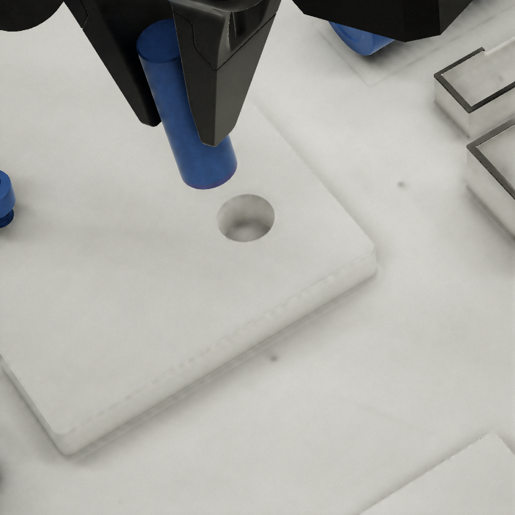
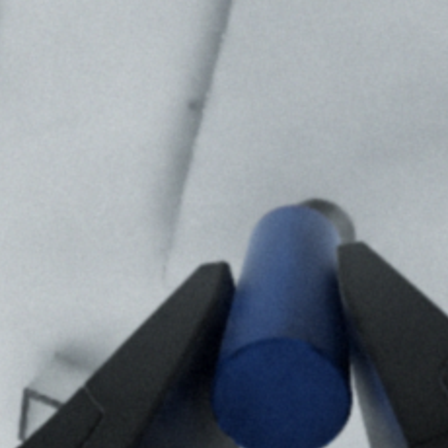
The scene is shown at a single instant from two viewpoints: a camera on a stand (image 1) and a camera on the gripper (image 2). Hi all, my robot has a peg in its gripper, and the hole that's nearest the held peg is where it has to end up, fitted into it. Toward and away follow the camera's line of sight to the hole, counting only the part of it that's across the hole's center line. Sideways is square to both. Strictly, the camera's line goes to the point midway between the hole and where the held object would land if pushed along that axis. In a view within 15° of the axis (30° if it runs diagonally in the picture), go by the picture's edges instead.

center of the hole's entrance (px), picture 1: (245, 217)
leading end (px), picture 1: (209, 168)
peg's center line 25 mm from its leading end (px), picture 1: (187, 106)
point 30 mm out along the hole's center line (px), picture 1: (235, 154)
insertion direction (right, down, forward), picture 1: [0.09, 0.56, 0.82]
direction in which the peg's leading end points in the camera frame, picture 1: [0.21, 0.63, 0.75]
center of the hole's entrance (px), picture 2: (316, 236)
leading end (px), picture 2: (294, 248)
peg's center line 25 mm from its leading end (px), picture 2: (291, 309)
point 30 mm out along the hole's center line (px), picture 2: (293, 291)
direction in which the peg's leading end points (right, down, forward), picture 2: [0.08, -0.43, 0.90]
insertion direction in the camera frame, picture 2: [0.23, -0.43, 0.87]
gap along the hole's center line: 33.2 mm
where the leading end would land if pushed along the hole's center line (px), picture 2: (320, 194)
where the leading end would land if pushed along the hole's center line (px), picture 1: (221, 237)
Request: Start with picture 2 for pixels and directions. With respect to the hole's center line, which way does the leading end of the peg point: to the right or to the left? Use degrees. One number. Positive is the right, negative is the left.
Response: -8
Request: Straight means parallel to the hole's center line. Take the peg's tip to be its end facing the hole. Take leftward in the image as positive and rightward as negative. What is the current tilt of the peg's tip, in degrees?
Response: 8°
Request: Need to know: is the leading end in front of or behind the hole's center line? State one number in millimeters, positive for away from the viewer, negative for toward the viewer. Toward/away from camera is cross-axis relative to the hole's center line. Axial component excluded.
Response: -9.1
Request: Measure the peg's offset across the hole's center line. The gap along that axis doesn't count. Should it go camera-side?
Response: No.
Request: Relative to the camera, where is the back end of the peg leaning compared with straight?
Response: Toward the camera
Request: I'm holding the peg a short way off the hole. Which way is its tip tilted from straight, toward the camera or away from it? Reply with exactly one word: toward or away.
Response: away
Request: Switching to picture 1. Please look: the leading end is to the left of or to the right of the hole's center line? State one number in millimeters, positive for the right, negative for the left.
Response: -7.7
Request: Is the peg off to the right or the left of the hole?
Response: It's off to the left.
